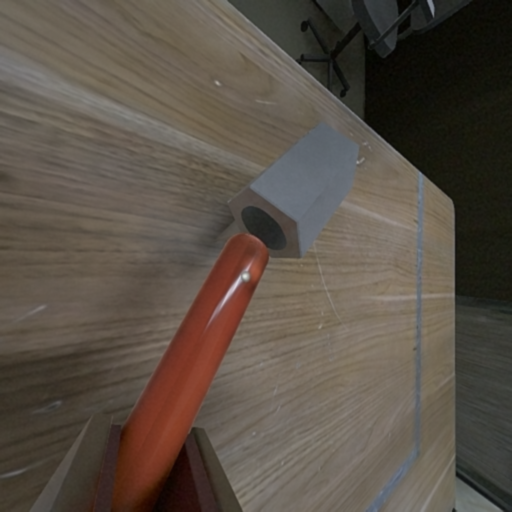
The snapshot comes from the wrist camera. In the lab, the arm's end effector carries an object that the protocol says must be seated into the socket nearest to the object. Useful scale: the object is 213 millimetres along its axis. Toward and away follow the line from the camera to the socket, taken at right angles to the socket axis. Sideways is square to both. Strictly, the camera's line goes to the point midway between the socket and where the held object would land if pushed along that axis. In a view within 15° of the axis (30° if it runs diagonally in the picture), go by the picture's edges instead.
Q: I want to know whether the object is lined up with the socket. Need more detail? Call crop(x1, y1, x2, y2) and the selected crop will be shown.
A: crop(120, 140, 370, 390)
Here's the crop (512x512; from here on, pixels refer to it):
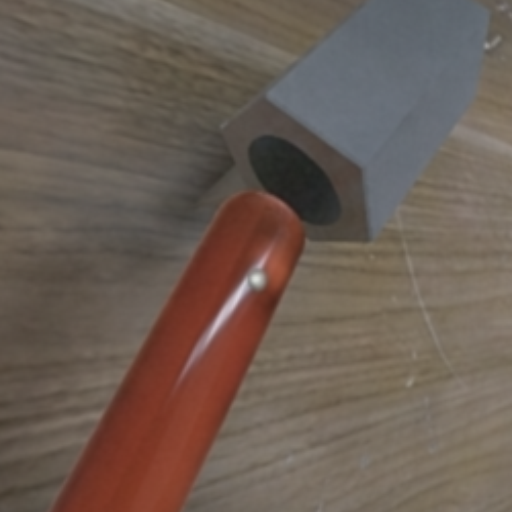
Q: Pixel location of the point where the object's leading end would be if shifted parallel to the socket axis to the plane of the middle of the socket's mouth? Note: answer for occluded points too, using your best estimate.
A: (297, 178)
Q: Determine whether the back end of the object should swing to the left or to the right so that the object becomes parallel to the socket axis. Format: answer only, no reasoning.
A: Left
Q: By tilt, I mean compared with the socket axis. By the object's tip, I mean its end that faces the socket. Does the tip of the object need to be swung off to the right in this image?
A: Yes.
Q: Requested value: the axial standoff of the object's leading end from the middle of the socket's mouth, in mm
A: 6 mm
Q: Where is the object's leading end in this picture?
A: (275, 203)
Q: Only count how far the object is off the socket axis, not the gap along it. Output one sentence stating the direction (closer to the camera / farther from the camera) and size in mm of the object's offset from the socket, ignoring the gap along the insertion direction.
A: The object is 2 mm closer to the camera.
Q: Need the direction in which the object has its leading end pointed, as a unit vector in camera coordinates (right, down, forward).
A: [0.40, -0.83, 0.38]
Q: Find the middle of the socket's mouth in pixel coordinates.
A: (292, 184)
